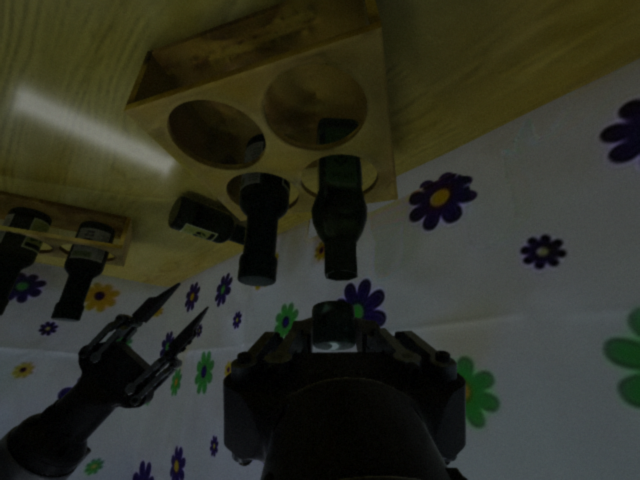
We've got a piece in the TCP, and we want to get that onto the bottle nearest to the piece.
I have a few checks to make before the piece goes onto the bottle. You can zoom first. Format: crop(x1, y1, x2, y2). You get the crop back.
crop(280, 250, 420, 390)
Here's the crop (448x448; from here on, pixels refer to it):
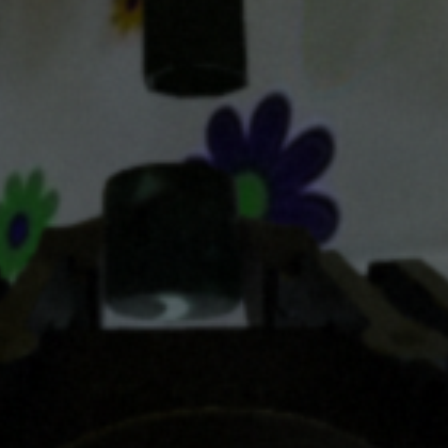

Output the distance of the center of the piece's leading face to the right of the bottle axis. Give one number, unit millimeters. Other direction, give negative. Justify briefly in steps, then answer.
Leading end at [170, 181], bottle at [196, 82]
Gap along the axis ≈ 22.3 mm
Pushed straight on, it lands at [168, 91]
Its miss has a component of 28.3 px left
Scale that way ≈ 4.12 px/mm
Offset = 28.3 / 4.12 = 6.9 mm
=> -6.9

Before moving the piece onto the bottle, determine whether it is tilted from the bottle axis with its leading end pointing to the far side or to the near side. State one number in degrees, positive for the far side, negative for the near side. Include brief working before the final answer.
If it were straight, the piece would be seen about 78° from end-on
It's seen about 71° from end-on
Its back end leans 78 - 71 = 7° to the near side, so its leading end points to the far side
=> +7
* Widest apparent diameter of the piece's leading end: 132 px
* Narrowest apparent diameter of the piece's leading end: 45 px
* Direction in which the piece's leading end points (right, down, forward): [0.00, -0.85, 0.53]
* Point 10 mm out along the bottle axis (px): [197, 123]
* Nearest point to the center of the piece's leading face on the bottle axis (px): [199, 175]
